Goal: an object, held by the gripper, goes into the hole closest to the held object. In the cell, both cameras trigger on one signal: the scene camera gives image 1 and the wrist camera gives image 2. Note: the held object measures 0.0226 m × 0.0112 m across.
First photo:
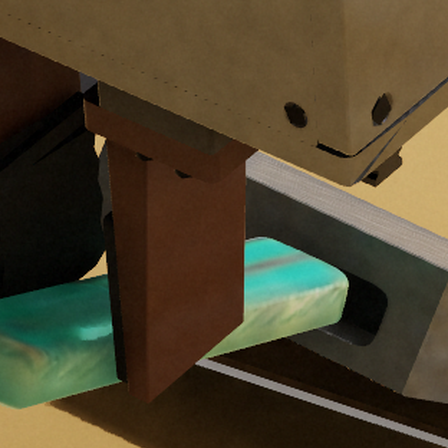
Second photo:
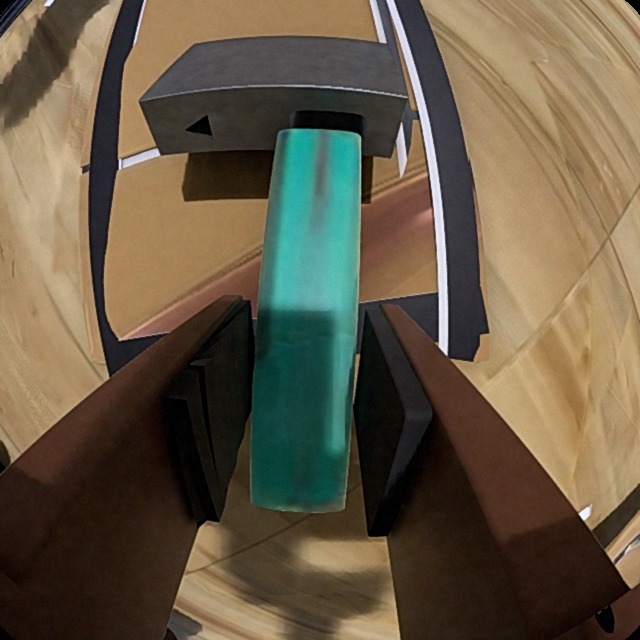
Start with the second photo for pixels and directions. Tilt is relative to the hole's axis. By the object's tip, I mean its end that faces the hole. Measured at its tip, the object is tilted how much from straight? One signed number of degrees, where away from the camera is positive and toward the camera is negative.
-15°
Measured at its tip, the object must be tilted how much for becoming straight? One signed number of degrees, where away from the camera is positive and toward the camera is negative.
+15°
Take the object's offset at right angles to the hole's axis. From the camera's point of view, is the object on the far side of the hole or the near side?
The near side
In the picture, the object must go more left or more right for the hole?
More right
